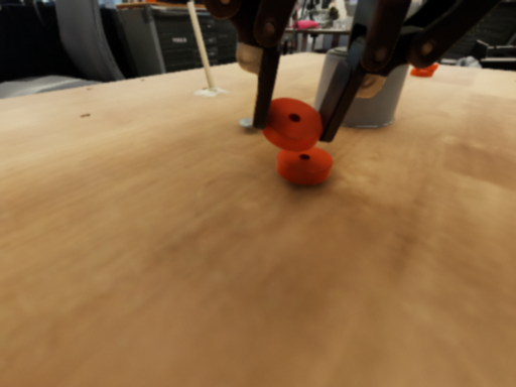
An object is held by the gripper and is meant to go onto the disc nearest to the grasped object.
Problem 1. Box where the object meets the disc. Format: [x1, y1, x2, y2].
[190, 70, 360, 240]
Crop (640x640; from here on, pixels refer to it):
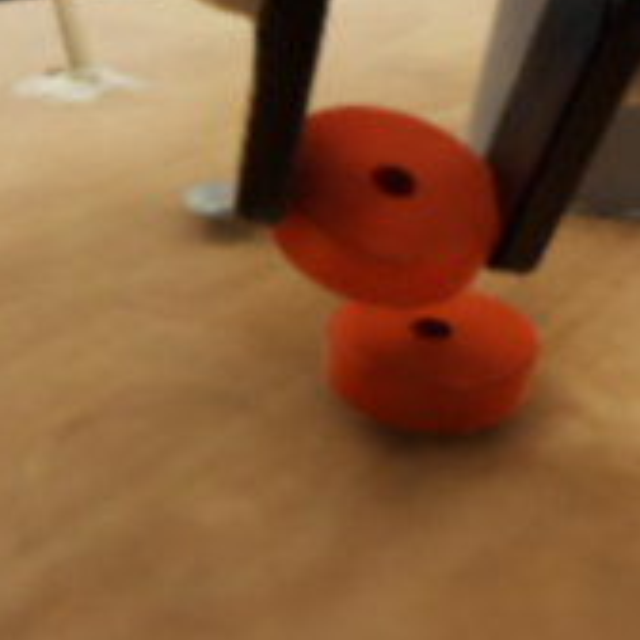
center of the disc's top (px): (431, 328)
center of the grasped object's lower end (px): (372, 229)
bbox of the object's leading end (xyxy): [263, 156, 479, 314]
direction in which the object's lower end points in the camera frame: [-0.19, 0.52, 0.83]
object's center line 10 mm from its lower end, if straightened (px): (379, 167)
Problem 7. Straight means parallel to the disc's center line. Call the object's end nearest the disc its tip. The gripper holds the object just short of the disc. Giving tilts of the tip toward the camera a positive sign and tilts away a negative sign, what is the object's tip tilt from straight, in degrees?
-16°
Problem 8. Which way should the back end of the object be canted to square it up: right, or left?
It should be canted left.
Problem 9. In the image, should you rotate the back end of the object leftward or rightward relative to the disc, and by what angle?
Leftward, 14°
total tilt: 21°
